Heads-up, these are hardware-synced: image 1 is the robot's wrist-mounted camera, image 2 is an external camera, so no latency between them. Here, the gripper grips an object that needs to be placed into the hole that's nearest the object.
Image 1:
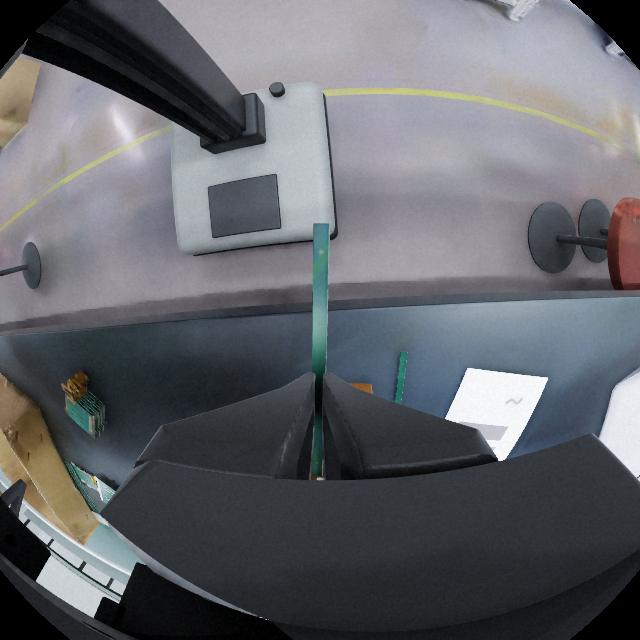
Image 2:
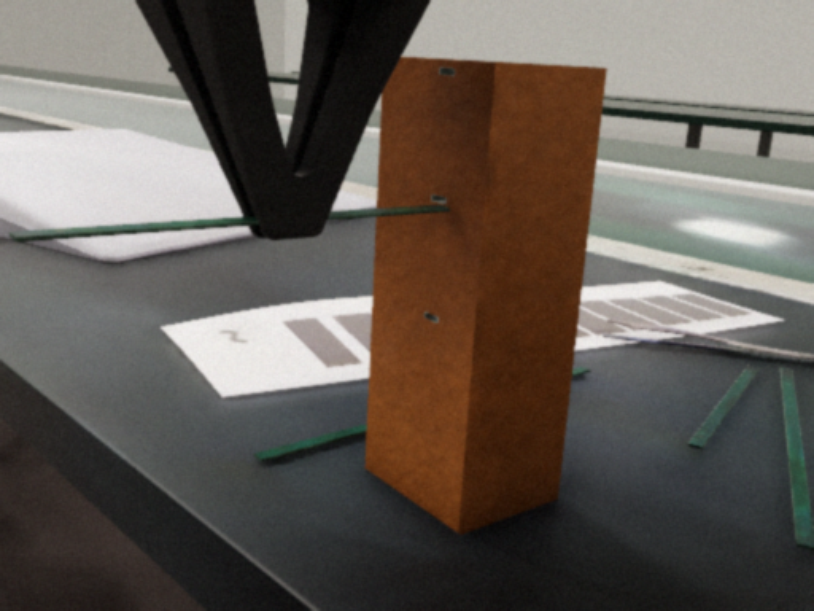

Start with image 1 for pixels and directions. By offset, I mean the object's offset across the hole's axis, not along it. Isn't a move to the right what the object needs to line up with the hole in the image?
Yes

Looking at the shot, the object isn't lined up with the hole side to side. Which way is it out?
Left

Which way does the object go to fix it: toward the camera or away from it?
Toward the camera, 2 mm.

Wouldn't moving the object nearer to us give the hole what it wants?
Yes
